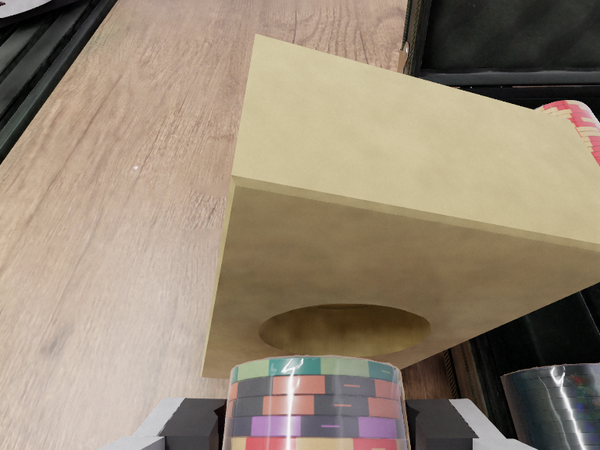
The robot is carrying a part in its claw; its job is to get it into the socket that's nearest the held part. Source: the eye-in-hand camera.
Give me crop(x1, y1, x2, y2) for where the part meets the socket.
crop(80, 80, 450, 450)
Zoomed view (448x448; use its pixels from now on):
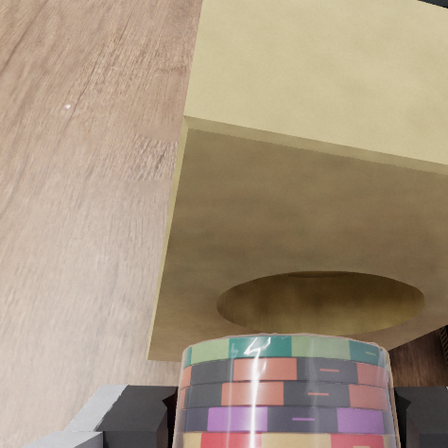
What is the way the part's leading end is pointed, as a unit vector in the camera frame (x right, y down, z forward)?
[0.01, -0.85, 0.53]
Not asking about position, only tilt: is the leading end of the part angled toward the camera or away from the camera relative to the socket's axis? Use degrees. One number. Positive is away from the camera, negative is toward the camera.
-2
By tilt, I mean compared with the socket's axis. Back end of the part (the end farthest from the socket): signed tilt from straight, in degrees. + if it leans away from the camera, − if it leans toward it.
2°
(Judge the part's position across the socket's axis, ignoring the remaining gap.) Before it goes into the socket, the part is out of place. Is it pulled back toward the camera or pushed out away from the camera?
Pushed out
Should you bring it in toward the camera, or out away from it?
In toward the camera
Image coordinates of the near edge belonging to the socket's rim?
[322, 270]
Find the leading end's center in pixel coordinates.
[284, 352]
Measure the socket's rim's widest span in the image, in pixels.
209 px
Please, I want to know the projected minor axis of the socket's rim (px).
65 px
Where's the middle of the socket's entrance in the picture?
[318, 310]
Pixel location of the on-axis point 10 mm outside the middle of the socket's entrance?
[321, 361]
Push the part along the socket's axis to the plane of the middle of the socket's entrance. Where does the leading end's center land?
[284, 314]
